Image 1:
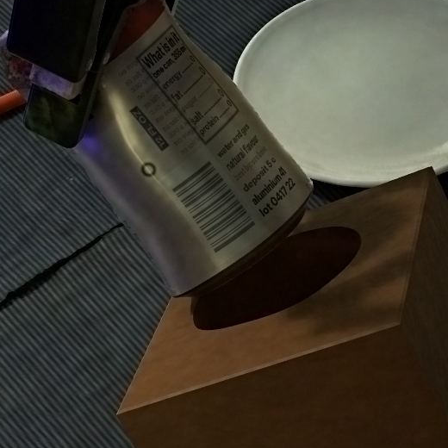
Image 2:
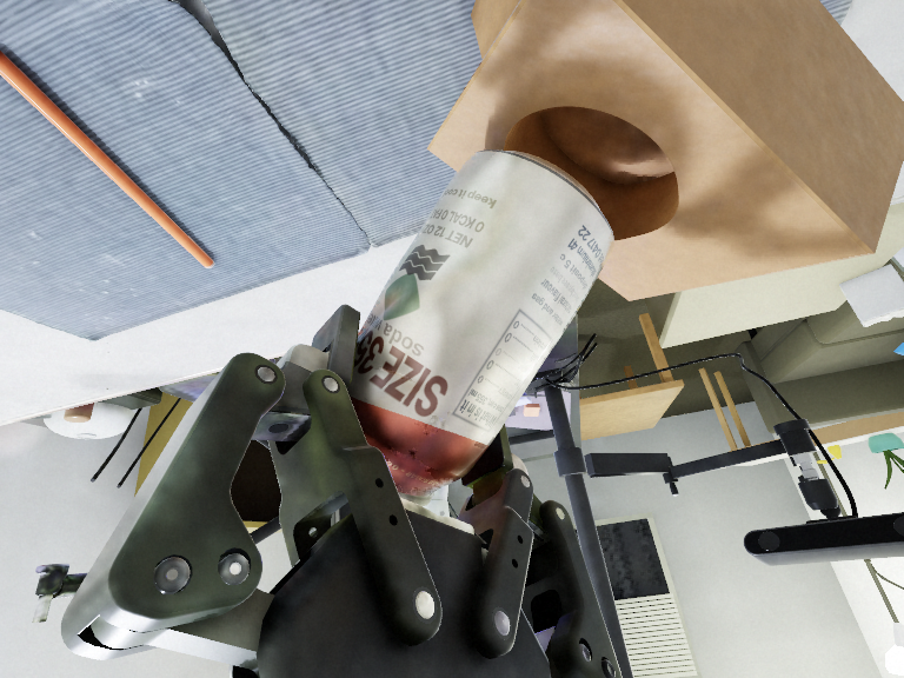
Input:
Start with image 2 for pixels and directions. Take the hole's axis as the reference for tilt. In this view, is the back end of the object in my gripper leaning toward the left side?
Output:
Yes

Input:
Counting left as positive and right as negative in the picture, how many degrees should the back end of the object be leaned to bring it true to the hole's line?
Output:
-6°

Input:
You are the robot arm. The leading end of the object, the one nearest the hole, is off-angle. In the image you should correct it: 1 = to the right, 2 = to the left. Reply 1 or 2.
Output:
2

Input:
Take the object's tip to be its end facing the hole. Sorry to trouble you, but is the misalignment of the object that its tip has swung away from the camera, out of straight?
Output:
No

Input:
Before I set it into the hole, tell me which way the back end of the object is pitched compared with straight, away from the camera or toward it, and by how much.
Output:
Away from the camera by 11°

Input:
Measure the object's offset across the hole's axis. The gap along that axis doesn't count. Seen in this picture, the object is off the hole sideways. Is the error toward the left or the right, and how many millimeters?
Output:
Toward the left, 10.3 mm

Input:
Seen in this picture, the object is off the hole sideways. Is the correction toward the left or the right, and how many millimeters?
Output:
Toward the right, 10.3 mm

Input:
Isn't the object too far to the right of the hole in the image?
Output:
No

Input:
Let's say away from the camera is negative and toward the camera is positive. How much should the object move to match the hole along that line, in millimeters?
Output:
+3.8 mm
